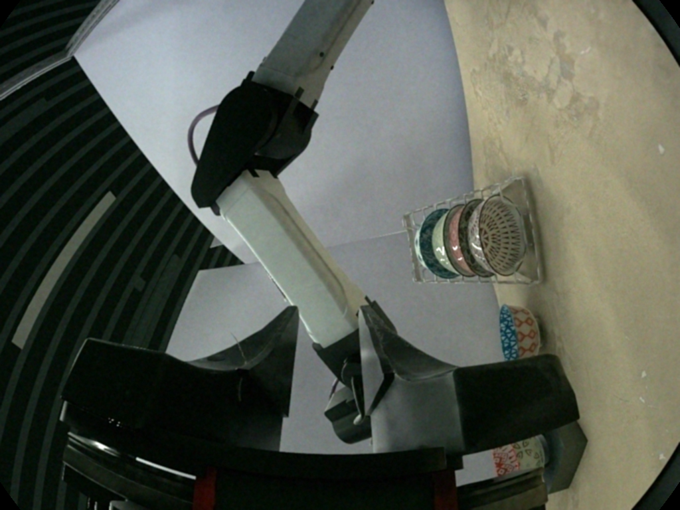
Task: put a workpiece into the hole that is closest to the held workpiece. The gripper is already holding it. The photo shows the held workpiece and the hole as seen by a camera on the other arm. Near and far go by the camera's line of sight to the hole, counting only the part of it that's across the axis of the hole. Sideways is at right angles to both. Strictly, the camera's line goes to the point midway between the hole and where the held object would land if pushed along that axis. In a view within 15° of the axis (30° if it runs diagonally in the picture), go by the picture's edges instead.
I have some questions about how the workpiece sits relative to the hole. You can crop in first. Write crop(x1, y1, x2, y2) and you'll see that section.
crop(470, 400, 570, 500)
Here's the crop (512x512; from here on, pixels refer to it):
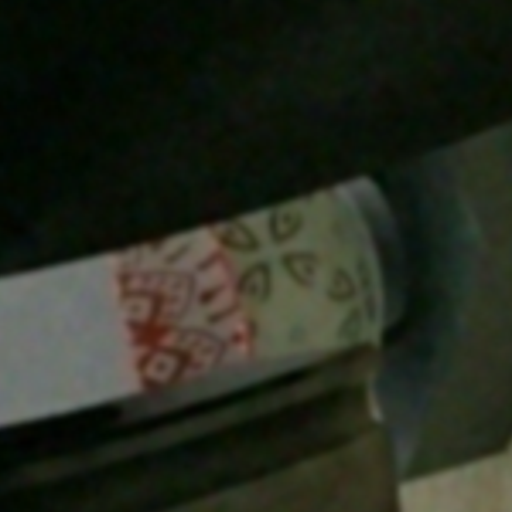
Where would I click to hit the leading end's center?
(369, 247)
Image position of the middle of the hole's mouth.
(379, 247)
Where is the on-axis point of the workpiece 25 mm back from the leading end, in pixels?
(289, 282)
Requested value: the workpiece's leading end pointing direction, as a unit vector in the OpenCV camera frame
[0.96, -0.25, -0.13]
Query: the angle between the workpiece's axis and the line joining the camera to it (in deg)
68
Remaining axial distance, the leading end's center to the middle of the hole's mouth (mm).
5 mm
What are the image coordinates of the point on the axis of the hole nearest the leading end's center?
(364, 251)
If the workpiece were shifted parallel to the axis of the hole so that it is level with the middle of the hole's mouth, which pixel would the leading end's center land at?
(385, 243)
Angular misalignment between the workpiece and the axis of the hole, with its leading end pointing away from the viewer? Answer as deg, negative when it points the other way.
5
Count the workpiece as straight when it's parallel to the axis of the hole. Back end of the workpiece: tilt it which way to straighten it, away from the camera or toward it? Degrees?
Away from the camera, 5°
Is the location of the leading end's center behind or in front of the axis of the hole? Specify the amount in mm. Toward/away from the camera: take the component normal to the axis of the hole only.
Unclear from this view: somewhere between 12 mm in front and 1 mm behind. I'd look again from closer, or from another side.
